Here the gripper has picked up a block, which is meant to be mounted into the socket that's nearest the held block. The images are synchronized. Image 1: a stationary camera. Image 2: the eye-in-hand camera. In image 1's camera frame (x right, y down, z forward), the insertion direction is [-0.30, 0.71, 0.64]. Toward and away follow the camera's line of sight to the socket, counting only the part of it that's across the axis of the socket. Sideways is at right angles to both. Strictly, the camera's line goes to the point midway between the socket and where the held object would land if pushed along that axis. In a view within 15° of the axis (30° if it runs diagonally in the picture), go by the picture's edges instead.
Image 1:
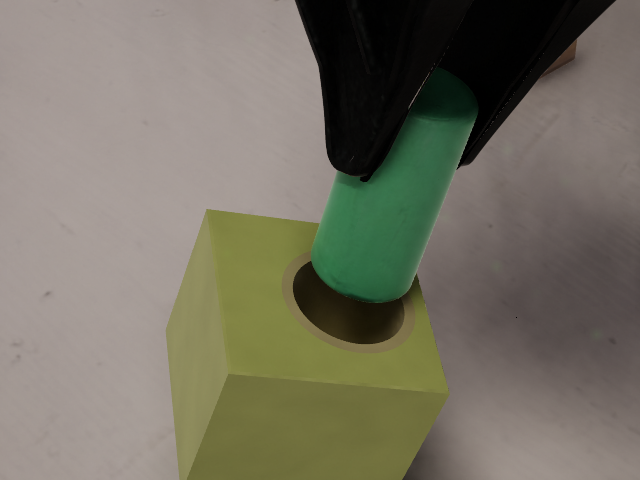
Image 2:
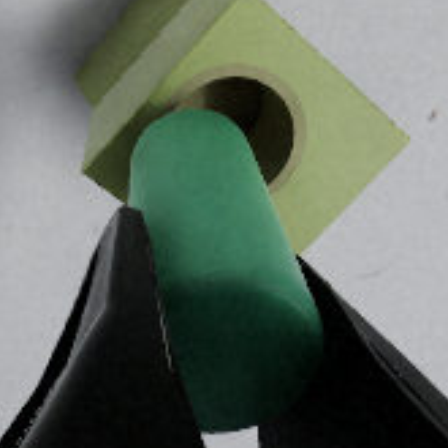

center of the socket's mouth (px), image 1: (349, 299)
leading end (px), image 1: (360, 269)
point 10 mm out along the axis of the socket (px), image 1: (360, 274)
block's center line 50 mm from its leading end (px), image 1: (411, 126)
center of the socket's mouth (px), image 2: (231, 139)
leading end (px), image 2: (191, 162)
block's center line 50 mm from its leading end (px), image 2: (215, 304)
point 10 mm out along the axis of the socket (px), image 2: (239, 154)
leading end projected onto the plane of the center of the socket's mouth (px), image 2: (190, 159)
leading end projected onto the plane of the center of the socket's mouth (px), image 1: (358, 273)
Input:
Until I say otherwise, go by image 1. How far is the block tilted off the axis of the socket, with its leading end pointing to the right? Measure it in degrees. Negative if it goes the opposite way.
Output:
4
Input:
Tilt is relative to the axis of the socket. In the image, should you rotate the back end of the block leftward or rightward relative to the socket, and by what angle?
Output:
Rightward, 4°
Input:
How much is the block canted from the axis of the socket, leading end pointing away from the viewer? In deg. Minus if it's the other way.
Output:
-3
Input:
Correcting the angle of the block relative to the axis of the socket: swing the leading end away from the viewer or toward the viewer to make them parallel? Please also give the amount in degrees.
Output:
away, 3°
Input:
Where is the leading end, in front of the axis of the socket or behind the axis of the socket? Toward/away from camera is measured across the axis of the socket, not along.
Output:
behind
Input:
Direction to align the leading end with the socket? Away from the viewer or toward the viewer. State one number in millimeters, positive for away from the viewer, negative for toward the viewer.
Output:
-12
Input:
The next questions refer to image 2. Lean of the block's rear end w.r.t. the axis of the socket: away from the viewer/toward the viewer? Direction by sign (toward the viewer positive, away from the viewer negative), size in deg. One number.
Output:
-4
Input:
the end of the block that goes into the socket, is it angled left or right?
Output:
right
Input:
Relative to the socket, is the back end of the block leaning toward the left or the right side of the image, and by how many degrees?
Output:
Toward the left side, 3 degrees
